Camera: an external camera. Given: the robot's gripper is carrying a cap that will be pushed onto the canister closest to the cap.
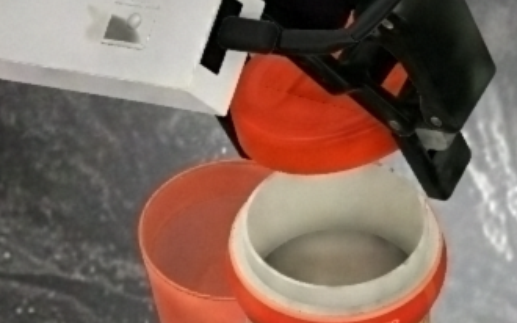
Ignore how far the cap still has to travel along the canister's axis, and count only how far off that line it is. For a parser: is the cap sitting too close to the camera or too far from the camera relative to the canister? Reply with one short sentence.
It is too far from the camera.

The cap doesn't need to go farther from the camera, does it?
No, it doesn't.

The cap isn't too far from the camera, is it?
Yes, it is.

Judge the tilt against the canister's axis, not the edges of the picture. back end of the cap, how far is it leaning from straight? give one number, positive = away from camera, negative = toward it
+9°

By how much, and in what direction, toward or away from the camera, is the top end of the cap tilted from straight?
9° away from the camera

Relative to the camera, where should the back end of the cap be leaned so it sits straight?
Toward the camera

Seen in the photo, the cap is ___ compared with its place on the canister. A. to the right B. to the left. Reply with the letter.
A

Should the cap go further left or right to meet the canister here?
left

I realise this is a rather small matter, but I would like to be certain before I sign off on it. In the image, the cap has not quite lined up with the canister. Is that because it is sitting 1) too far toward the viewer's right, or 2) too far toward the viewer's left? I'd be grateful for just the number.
1

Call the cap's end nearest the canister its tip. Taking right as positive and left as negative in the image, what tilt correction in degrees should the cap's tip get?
-13°
